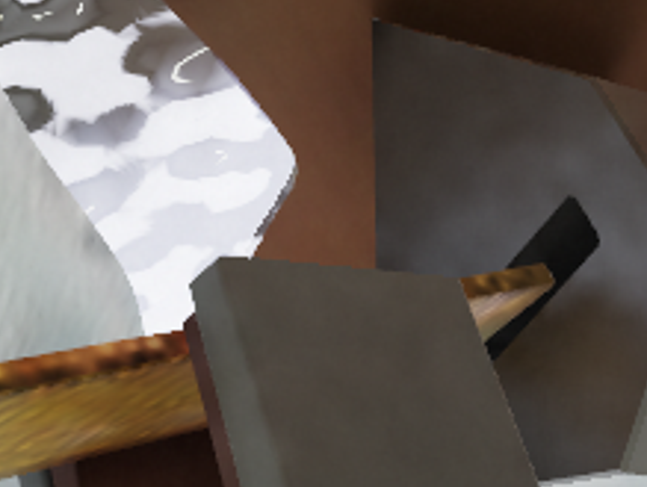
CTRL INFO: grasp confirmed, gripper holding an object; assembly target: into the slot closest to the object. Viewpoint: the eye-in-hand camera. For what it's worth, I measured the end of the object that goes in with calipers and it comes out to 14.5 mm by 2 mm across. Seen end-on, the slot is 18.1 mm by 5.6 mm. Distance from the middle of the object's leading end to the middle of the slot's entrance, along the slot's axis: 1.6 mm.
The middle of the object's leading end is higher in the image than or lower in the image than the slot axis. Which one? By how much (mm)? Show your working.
Leading end at (501, 314), slot at (520, 291)
Gap along the axis ≈ 1.6 mm
Pushed straight in, it lands at (515, 317)
Its miss has a component of 26.5 px toward the bottom of the picture
Scale that way ≈ 12.18 px/mm
Offset = 26.5 / 12.18 = 2.2 mm
Answer: Lower, 2.2 mm
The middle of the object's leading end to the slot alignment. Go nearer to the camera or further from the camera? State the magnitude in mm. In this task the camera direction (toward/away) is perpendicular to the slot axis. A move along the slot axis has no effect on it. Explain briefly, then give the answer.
Leading end at (501, 314), slot at (520, 291)
Gap along the axis ≈ 1.6 mm
Pushed straight in, it lands at (515, 317)
Its miss has a component of 1.2 px further from the camera
Scale that way ≈ 8.59 px/mm
Offset = 1.2 / 8.59 = 0.1 mm
Answer: Nearer, 0.1 mm
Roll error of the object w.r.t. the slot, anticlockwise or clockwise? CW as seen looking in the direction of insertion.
Clockwise
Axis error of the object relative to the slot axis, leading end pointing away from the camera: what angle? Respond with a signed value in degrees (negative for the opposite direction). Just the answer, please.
+9
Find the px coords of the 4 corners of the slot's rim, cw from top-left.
(572, 191), (602, 241), (471, 386), (445, 336)
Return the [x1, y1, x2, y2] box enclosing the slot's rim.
[445, 191, 602, 386]
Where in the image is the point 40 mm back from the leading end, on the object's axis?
(117, 400)
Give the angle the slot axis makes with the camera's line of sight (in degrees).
46°
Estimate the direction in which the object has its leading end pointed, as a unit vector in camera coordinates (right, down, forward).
[0.68, -0.09, 0.72]
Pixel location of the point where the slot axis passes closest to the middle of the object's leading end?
(506, 288)
